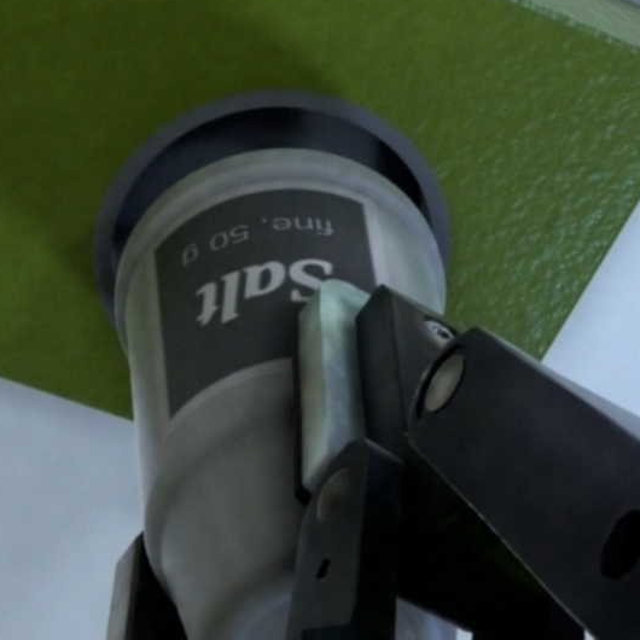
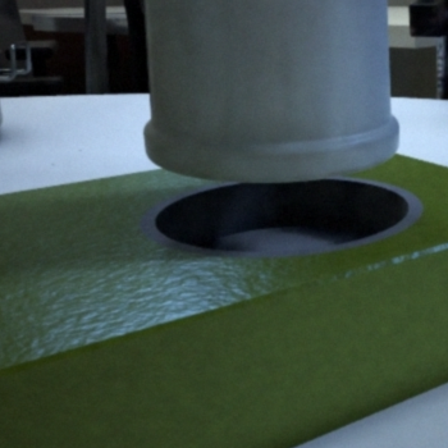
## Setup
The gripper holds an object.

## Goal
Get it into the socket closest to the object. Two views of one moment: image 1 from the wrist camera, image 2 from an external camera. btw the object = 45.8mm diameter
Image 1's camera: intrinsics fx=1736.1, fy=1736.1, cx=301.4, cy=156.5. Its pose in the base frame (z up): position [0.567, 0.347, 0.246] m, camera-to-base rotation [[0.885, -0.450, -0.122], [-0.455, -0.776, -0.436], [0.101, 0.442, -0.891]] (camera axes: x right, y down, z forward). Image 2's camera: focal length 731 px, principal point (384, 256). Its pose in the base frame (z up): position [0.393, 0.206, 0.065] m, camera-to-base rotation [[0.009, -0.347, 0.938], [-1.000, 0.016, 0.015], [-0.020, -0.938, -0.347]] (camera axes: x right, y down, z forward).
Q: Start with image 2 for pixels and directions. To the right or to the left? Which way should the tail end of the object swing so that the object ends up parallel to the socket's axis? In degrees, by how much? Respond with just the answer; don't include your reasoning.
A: Left, 1.4°
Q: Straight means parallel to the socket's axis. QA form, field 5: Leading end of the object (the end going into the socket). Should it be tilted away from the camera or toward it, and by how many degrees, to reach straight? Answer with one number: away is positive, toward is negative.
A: -2.2°
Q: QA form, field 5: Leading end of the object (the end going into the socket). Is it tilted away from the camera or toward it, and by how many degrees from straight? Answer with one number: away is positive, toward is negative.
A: 2.2°
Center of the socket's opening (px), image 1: (273, 253)
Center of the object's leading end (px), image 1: (279, 287)
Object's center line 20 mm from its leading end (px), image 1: (290, 371)
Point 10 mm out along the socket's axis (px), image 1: (279, 288)
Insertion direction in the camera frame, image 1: [-0.10, -0.44, 0.89]
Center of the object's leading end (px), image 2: (275, 149)
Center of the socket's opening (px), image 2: (284, 209)
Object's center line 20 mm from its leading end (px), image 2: (270, 37)
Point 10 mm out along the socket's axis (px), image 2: (280, 157)
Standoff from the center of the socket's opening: 11 mm
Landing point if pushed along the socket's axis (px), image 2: (279, 208)
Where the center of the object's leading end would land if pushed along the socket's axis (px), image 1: (272, 248)
